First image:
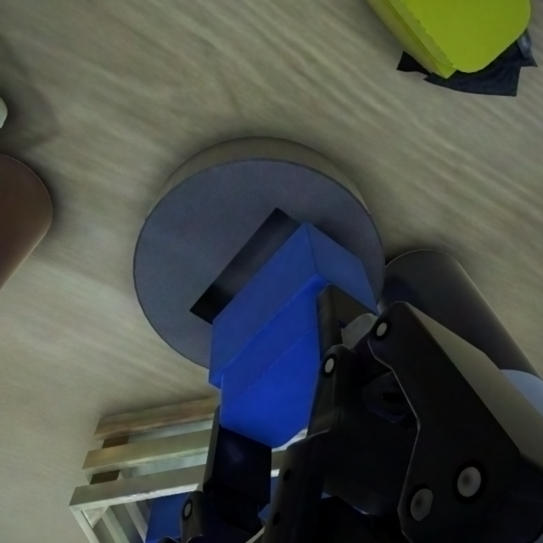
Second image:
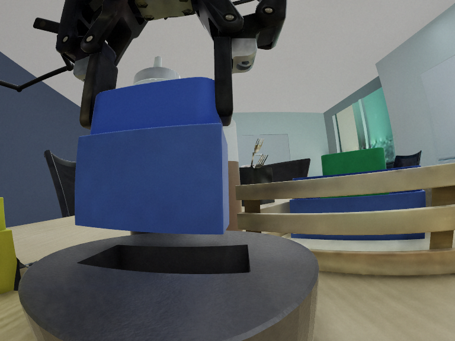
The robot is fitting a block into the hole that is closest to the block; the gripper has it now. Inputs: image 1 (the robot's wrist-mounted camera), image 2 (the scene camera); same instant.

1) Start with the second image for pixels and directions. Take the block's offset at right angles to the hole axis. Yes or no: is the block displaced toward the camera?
No

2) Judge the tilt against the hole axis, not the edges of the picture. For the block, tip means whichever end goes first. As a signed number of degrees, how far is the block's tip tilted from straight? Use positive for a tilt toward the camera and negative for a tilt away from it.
+2°

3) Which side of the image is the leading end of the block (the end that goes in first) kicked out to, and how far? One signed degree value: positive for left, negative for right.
4°

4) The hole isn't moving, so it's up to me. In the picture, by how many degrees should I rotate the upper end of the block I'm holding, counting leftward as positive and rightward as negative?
4°

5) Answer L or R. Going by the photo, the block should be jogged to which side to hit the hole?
R

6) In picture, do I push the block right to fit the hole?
Yes

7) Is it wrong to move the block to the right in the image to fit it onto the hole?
No
